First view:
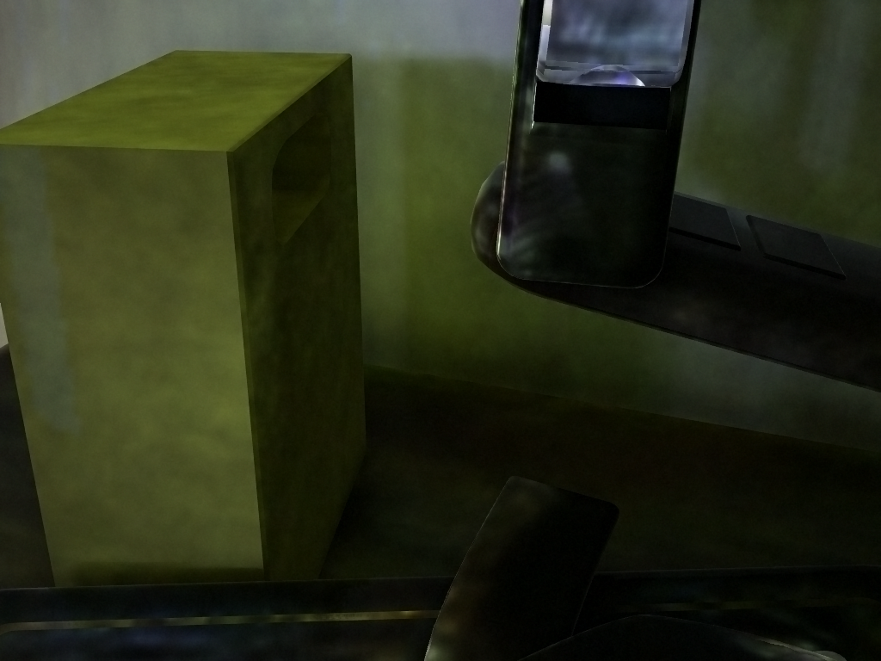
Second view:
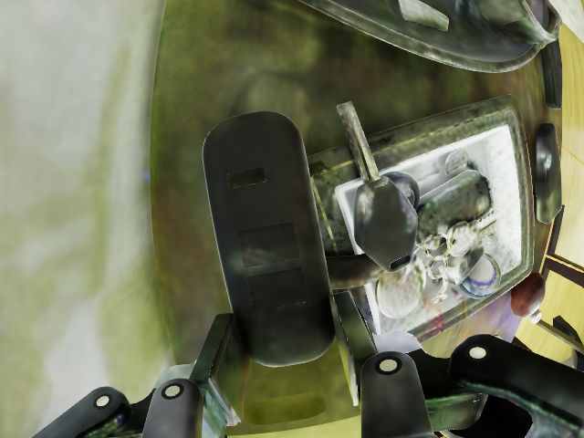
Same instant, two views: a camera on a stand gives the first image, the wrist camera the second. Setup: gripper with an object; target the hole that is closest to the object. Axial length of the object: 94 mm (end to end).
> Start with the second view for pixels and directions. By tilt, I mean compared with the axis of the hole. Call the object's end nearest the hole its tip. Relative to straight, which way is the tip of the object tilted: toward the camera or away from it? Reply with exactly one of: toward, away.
toward

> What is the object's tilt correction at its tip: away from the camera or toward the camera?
The tip needs 14° away from the camera.

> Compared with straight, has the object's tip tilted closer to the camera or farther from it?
Closer to the camera.

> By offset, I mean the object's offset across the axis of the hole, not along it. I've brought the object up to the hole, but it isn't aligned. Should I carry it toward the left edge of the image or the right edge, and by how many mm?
The left edge, 9.7 mm
